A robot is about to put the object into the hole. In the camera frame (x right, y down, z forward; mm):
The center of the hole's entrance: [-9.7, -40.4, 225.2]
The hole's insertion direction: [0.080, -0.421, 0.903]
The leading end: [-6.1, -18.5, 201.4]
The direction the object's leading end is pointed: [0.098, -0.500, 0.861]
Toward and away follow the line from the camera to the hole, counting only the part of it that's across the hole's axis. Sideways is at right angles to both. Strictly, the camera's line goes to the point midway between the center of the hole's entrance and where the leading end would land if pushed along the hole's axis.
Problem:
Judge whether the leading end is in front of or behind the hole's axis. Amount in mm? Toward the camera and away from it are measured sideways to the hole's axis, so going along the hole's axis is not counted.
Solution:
6.9 mm behind

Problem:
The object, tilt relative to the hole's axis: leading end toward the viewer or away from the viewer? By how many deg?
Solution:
5° toward

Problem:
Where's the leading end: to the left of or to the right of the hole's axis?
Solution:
right
